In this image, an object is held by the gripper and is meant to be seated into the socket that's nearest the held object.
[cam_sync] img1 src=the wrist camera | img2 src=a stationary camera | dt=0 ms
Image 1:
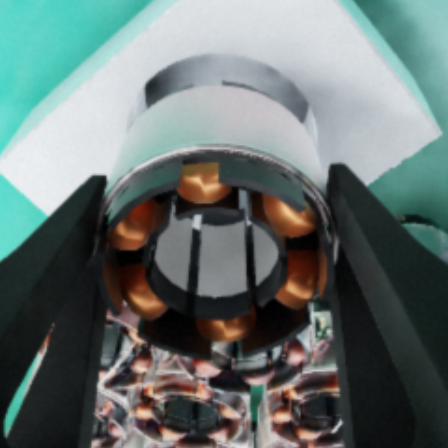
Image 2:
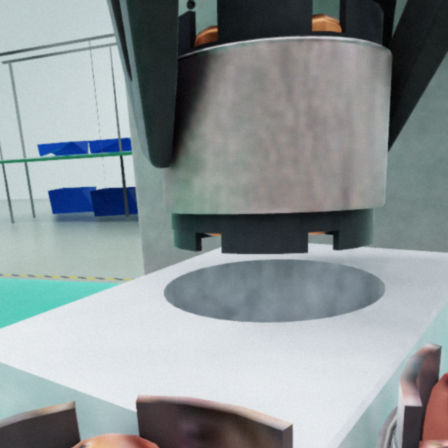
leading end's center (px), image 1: (218,164)
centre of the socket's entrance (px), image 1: (221,142)
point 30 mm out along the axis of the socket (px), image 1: (211,219)
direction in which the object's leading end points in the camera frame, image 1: [0.01, -0.34, 0.94]
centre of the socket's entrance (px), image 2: (270,284)
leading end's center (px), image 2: (269,241)
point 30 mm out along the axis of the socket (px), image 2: (267,140)
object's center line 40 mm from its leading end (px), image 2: (270,35)
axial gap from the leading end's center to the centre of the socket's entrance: 10 mm
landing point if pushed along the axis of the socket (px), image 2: (270,284)
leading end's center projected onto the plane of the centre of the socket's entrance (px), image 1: (221,142)

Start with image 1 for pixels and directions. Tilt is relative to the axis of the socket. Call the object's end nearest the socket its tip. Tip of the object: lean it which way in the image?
Right

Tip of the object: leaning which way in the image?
Left

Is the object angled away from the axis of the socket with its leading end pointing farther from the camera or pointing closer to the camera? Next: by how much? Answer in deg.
farther, 5.0°

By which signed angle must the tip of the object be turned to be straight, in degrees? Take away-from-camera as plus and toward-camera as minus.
-5.0°
